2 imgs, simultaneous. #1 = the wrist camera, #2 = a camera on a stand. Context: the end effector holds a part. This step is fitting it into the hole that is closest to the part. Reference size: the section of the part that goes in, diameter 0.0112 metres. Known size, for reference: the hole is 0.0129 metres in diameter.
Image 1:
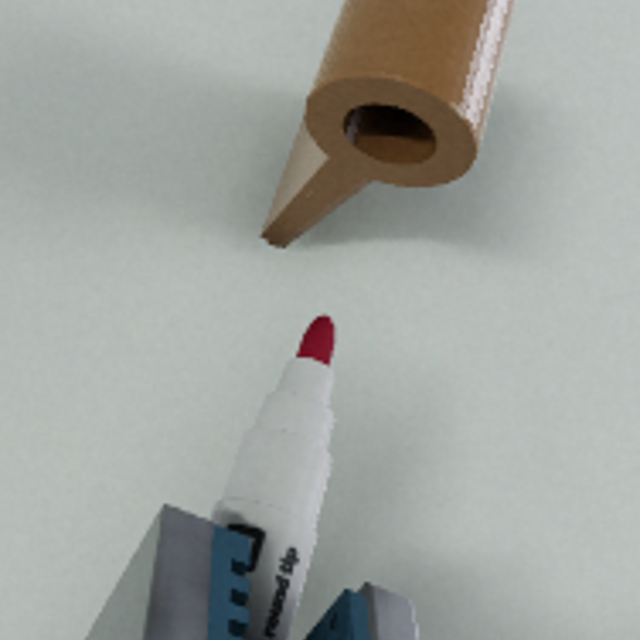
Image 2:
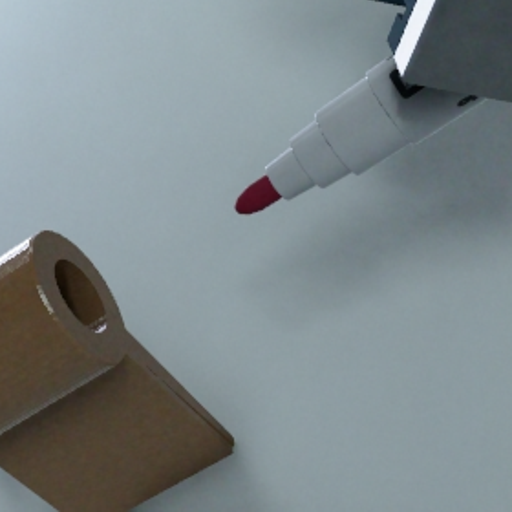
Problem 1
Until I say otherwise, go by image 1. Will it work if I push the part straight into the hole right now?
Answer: Not yet. Shift the part 0.8 mm right and 1.6 mm closer to the camera. Then slide it straight in.
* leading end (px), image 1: (326, 316)
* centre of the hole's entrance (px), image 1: (389, 135)
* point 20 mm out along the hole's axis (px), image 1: (351, 258)
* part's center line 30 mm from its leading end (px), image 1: (257, 545)
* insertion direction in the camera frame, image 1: [0.29, -0.93, 0.20]
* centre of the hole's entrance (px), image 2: (80, 295)
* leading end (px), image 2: (236, 210)
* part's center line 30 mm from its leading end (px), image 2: (410, 95)
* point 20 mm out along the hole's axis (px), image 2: (185, 229)
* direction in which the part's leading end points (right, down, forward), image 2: [-0.76, 0.54, 0.35]
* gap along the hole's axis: 28.0 mm
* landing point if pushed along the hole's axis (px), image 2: (88, 303)
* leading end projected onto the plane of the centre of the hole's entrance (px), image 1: (381, 140)
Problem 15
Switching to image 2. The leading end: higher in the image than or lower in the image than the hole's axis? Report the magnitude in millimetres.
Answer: lower, 1.6 mm
